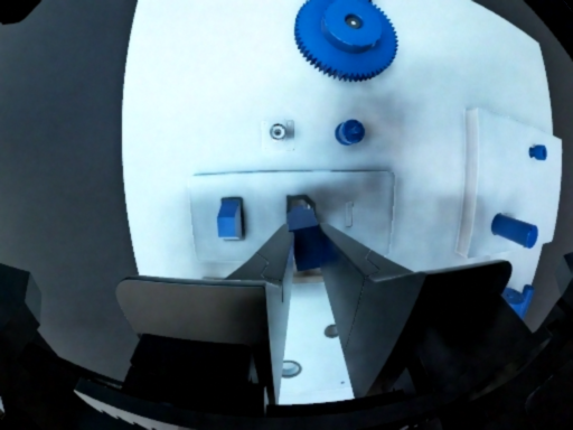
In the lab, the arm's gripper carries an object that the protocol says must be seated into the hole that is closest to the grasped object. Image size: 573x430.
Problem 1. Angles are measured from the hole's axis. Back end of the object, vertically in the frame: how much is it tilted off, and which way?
13°, down
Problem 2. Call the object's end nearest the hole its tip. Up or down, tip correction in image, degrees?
Down 13°
